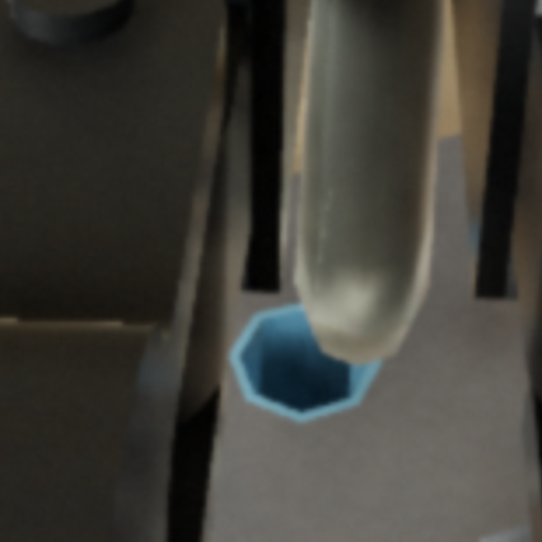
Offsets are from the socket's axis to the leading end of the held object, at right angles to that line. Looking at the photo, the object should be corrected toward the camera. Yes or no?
No

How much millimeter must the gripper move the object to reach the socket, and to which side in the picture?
4 mm to the left
